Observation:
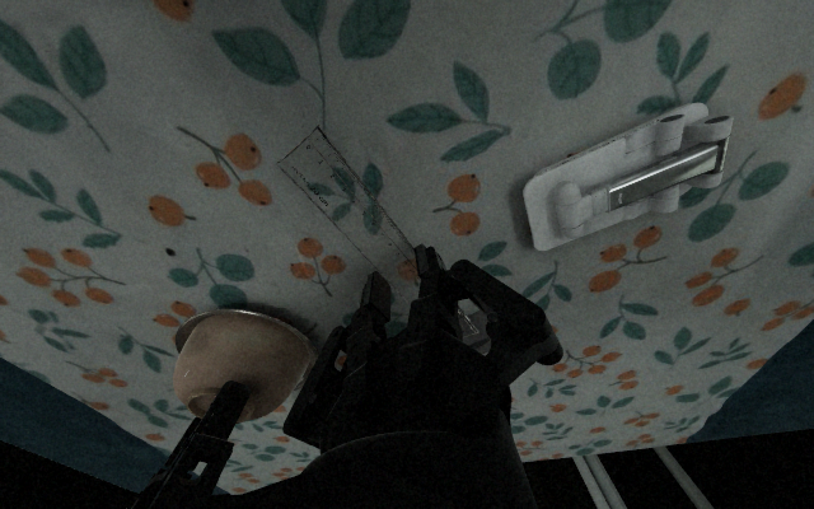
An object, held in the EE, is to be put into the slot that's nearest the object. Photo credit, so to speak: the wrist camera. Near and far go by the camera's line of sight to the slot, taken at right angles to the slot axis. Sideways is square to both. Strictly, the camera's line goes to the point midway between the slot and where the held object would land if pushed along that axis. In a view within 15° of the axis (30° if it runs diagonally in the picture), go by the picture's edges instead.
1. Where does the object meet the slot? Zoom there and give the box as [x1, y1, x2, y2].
[380, 240, 530, 390]
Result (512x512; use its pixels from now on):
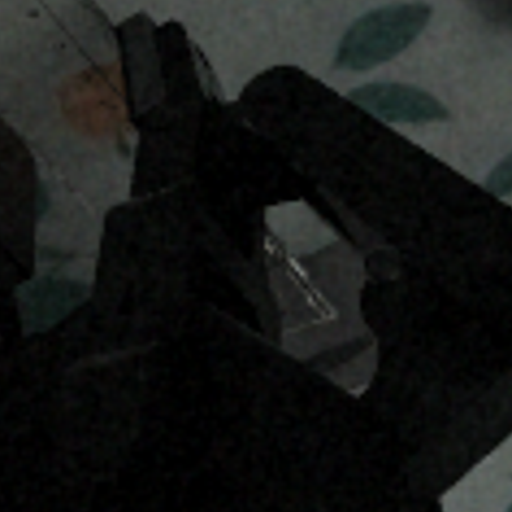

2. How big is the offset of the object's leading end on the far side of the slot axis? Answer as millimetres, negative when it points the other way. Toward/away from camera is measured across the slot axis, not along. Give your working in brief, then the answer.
Leading end at (279, 335), slot at (307, 369)
Gap along the axis ≈ 1.3 mm
Pushed straight in, it lands at (281, 338)
Its miss has a component of 40.1 px away from the camera
Scale that way ≈ 2.99 px/mm
Offset = 40.1 / 2.99 = 13.4 mm
Answer: 13.4
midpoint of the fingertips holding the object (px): (74, 107)
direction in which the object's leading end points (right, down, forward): [0.56, 0.68, 0.47]
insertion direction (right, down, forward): [0.55, 0.70, 0.45]
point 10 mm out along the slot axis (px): (291, 349)
